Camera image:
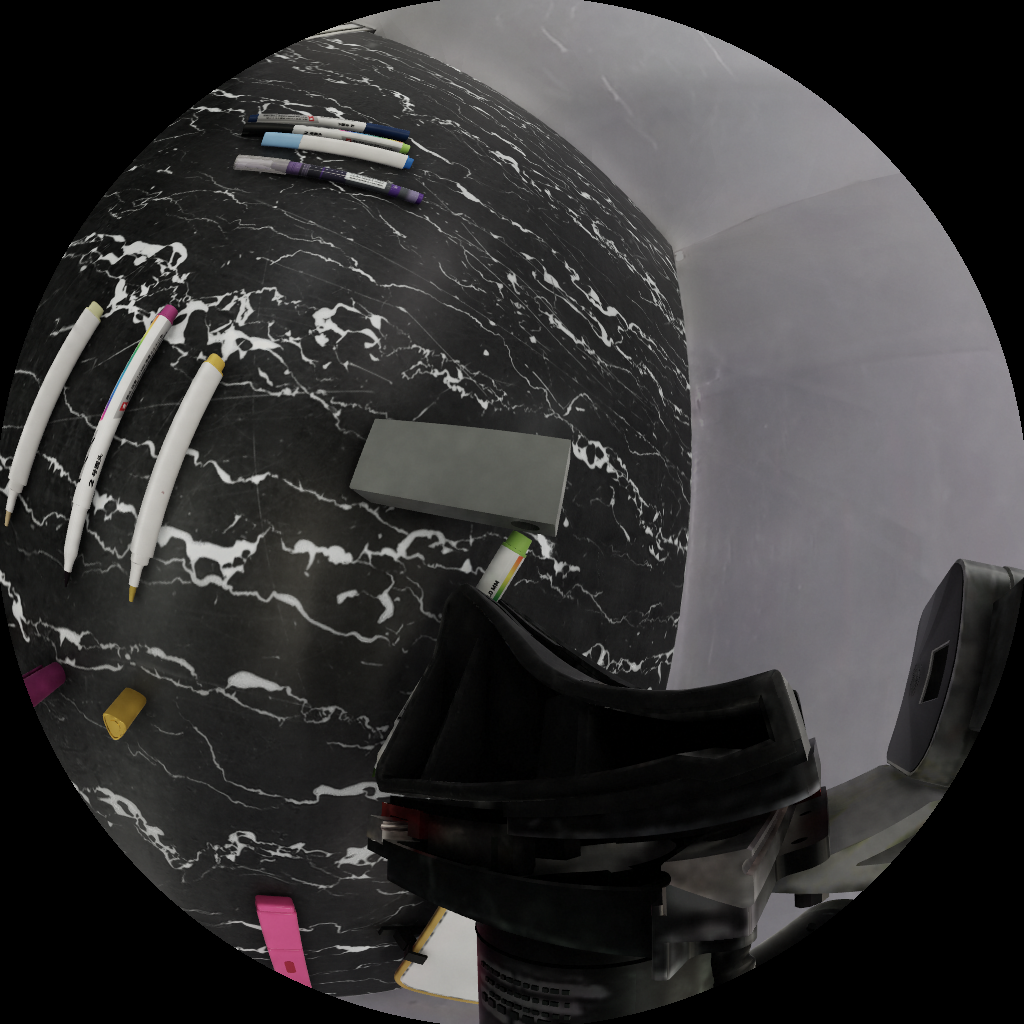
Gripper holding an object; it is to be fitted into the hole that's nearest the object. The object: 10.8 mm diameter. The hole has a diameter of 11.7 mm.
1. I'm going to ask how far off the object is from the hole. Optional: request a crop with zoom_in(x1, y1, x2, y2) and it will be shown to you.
zoom_in(450, 490, 580, 620)
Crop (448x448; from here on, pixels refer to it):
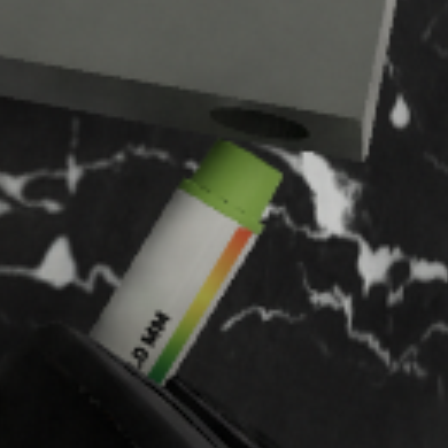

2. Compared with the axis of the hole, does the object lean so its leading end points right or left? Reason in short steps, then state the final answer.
Leading end at (251, 156)
20 mm back along its center line: (162, 304)
If it were straight, that would be at (214, 324)
The difference has a component of 55.9 px left
At about 8.77 px/mm, that's 55.9 / 8.77 = 6.4 mm
Its rear end leans asin(6.4 / 20) = 19° that way, so its leading end points right
Answer: right

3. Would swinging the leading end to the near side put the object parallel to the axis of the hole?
no

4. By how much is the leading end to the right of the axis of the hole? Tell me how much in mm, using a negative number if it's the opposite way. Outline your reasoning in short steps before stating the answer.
Leading end at (251, 156), hole at (259, 124)
Gap along the axis ≈ 3.2 mm
Pushed straight in, it lands at (257, 129)
Its miss has a component of 1.1 px left
Scale that way ≈ 8.67 px/mm
Offset = 1.1 / 8.67 = 0.1 mm
Answer: -0.1

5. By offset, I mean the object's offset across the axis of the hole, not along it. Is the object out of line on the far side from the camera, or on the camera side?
On the far side from the camera, 2.8 mm.

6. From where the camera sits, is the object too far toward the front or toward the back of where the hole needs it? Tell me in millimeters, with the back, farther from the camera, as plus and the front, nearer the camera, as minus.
+2.8 mm

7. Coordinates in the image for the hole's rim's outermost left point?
(209, 113)

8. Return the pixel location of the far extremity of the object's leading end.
(252, 159)

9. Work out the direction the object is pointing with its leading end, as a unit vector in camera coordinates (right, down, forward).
[0.51, -0.85, 0.10]
